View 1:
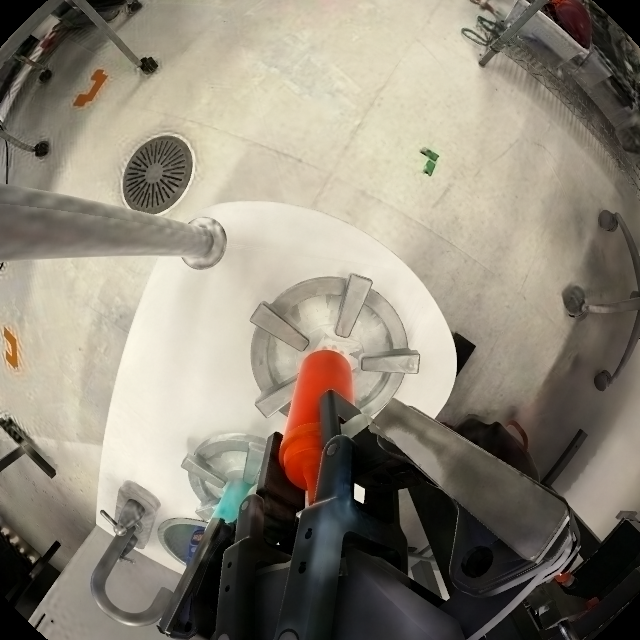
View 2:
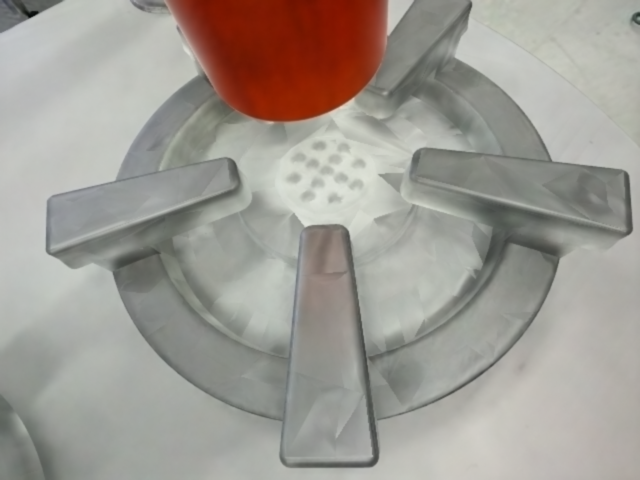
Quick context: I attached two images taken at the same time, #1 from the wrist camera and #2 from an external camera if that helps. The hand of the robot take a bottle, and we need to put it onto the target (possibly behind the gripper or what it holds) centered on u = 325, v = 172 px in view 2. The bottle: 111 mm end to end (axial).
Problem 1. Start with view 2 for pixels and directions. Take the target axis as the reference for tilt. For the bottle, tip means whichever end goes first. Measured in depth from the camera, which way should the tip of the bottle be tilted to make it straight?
Toward the camera
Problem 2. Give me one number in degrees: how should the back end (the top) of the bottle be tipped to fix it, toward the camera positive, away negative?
-5°
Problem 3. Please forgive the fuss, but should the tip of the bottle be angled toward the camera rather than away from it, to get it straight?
Yes
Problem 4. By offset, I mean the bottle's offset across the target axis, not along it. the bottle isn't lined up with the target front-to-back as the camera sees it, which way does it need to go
forward, toward the camera
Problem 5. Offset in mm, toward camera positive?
-4.2 mm
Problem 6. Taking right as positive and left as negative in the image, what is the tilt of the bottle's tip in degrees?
4°
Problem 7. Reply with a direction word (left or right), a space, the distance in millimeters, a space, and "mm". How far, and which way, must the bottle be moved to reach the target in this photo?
right 3.5 mm
